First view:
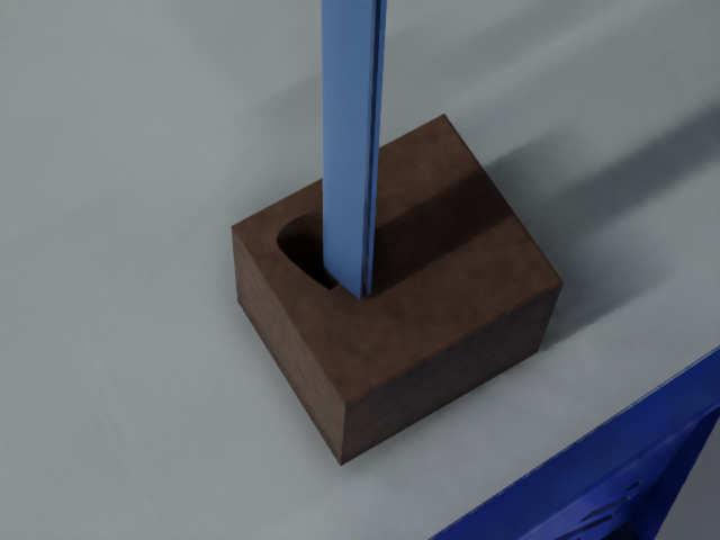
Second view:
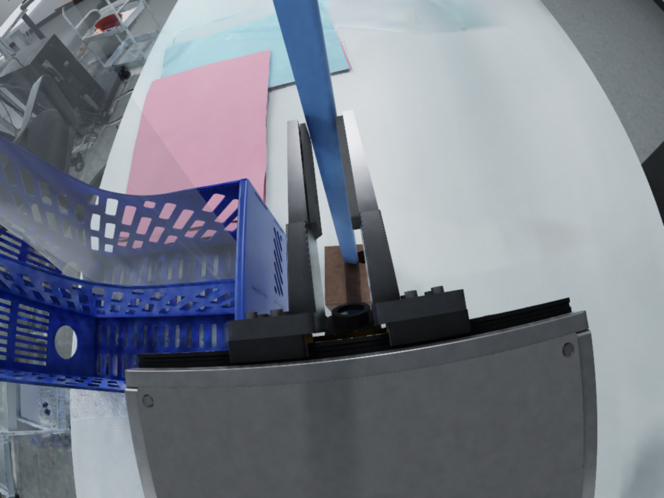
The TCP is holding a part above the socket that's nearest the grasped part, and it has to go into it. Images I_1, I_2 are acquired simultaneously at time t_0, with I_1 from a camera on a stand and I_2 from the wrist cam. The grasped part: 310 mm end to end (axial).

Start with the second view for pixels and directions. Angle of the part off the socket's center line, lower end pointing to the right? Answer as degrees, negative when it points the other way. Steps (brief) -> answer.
Lower end at (350, 259)
50 mm back along its center line: (346, 238)
If it were straight, that would be at (345, 239)
The difference has a component of 1.4 px to the right
At about 1.35 px/mm, that's 1.4 / 1.35 = 1.0 mm
Its rear end leans asin(1.0 / 50) = 1° that way, so its lower end points to the left
Answer: -1
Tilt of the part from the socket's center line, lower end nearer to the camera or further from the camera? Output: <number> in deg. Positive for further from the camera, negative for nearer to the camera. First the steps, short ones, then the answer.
Lower end at (350, 259)
50 mm back along its center line: (346, 238)
If it were straight, that would be at (345, 239)
The difference has a component of 0.4 px further from the camera
At about 1.25 px/mm, that's 0.4 / 1.25 = 0.3 mm
Its rear end leans asin(0.3 / 50) = 0° that way
Answer: 0
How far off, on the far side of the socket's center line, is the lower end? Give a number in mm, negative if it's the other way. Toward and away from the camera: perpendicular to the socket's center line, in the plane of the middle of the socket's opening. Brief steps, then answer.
The second view: lower end at (350, 259), socket at (360, 257)
The first view: lower end at (349, 272), socket at (316, 251)
Let g be the gap along the axis, d the offset away from the second view's camera, and s the offset to the right in the second view
s ≈ -8.9 mm
In the second view it looks -0.9 mm out along the axis: 0.32 g + 0.95 d + 0.04 s = -0.9
In the first view it looks -4.1 mm out along the axis: 0.41 g - 0.61 d + 0.68 s = -4.1
Solving: g = 2.6 mm, d = -1.4 mm
Answer: -1.4
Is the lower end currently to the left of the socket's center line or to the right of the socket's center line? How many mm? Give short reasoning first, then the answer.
Lower end at (350, 259), socket at (360, 257)
Gap along the axis ≈ 2.6 mm
Pushed straight in, it lands at (351, 260)
Its miss has a component of 10.1 px to the left
Scale that way ≈ 1.13 px/mm
Offset = 10.1 / 1.13 = 8.9 mm
Answer: left, 8.9 mm
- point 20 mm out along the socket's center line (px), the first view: (317, 210)
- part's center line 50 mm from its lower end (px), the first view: (352, 160)
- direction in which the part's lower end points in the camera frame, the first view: [-0.02, 0.41, 0.91]
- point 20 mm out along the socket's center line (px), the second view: (359, 249)
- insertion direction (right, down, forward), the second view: [0.13, 0.34, 0.93]
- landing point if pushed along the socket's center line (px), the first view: (349, 277)
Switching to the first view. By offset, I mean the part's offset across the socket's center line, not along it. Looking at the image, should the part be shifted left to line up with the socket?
Yes
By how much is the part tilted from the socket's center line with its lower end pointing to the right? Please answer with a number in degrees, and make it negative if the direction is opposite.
1
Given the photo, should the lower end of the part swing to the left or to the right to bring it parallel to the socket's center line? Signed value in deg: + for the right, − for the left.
-1
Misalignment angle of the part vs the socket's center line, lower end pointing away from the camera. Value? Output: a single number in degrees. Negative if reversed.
-1
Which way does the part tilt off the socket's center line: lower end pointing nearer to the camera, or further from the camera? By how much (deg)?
nearer, 1 degree
